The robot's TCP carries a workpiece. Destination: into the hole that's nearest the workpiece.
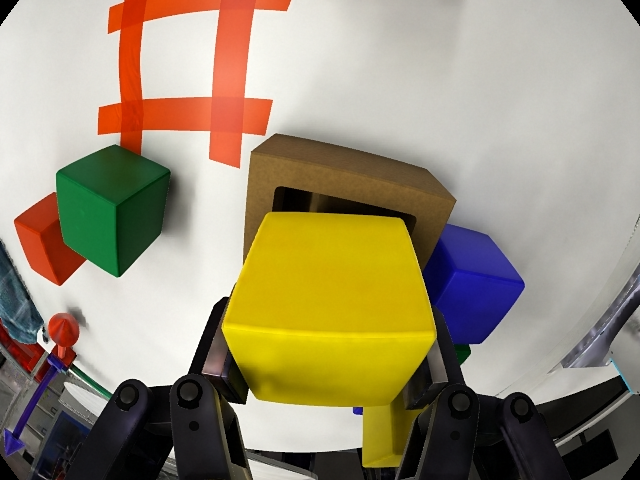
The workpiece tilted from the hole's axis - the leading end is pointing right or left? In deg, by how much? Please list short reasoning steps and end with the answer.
Leading end at (332, 264)
50 mm back along its center line: (330, 383)
If it were straight, that would be at (326, 376)
The difference has a component of 4.2 px right
At about 3.66 px/mm, that's 4.2 / 3.66 = 1.1 mm
Its tail end leans asin(1.1 / 50) = 1° that way, so its leading end points left
=> left, 1°
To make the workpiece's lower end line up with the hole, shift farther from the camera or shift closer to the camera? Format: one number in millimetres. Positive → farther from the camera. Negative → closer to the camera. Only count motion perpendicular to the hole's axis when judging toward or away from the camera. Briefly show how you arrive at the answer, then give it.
Leading end at (332, 264), hole at (333, 259)
Gap along the axis ≈ 2.7 mm
Pushed straight in, it lands at (332, 260)
Its miss has a component of 1.2 px farther from the camera
Scale that way ≈ 1.96 px/mm
Offset = 1.2 / 1.96 = 0.6 mm
=> -0.6
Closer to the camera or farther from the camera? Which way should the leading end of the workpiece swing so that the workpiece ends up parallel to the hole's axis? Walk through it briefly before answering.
Leading end at (332, 264)
50 mm back along its center line: (330, 383)
If it were straight, that would be at (326, 376)
The difference has a component of 6.7 px farther from the camera
At about 1.63 px/mm, that's 6.7 / 1.63 = 4.1 mm
Its tail end leans asin(4.1 / 50) = 5° that way, so its leading end points closer to the camera
=> farther
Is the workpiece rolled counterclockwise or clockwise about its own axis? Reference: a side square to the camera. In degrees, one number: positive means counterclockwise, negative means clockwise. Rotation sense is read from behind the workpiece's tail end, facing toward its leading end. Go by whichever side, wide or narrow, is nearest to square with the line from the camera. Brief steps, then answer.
Across its leading end, its midline runs from (271, 261) to (392, 267)
Square to the camera, that would run from (271, 263) to (392, 264)
So it's rolled about 3° clockwise
=> -3
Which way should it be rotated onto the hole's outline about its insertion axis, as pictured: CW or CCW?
CW
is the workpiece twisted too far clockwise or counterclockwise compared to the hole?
counterclockwise
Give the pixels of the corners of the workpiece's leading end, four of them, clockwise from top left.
(265, 208), (405, 215), (381, 305), (276, 300)
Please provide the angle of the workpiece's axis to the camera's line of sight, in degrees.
42°
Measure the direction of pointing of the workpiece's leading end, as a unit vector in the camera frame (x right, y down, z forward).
[0.04, -0.60, 0.80]
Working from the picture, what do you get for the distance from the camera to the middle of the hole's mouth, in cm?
10.9 cm
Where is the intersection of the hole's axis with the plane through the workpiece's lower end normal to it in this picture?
(333, 263)
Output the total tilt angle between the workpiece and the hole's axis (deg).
5°
